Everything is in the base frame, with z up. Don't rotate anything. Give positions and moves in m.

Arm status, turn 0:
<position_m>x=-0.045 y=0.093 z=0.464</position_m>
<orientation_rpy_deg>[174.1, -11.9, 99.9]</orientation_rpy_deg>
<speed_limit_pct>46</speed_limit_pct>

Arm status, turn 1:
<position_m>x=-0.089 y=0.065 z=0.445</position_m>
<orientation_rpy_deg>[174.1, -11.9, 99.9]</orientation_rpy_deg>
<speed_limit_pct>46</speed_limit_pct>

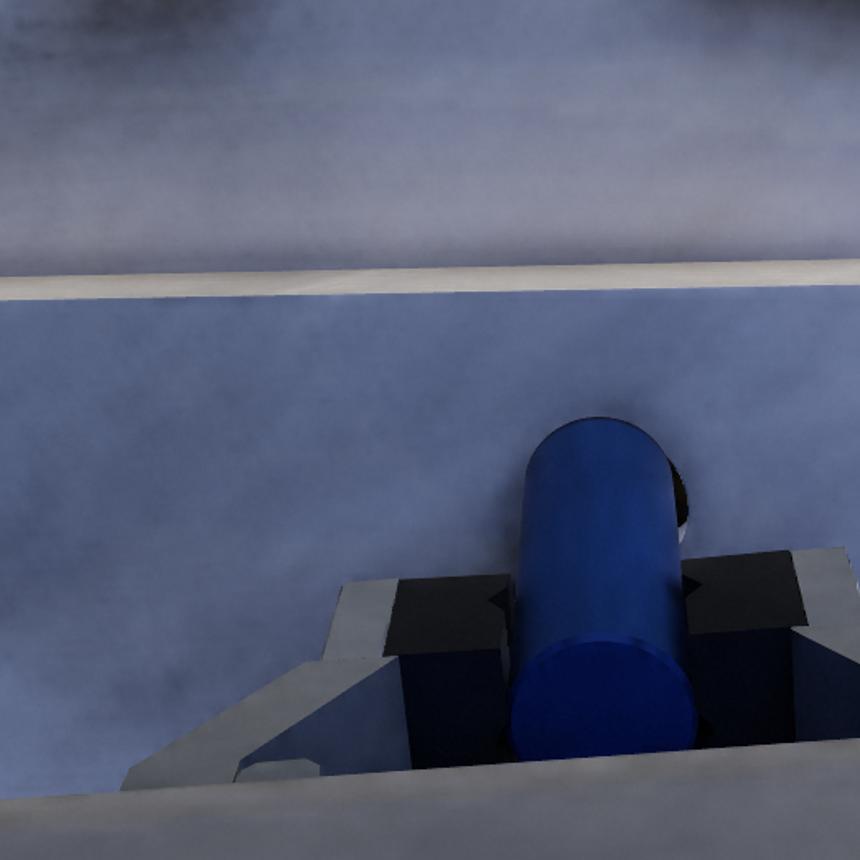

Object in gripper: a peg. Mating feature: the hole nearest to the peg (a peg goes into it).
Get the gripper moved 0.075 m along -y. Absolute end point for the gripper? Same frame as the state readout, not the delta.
x=-0.089 y=-0.010 z=0.445
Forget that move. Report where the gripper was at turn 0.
x=-0.045 y=0.093 z=0.464
